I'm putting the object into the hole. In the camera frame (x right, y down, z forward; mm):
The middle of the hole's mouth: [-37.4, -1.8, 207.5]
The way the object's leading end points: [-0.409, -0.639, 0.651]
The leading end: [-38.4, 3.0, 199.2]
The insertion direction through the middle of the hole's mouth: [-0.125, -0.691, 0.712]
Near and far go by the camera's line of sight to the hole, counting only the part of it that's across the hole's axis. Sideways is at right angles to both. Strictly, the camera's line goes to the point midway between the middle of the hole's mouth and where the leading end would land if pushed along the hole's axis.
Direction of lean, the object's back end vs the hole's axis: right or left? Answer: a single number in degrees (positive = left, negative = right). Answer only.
-16.8
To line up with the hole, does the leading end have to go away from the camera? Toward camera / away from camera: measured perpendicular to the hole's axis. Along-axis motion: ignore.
yes
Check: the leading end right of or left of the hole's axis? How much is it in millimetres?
2 mm left
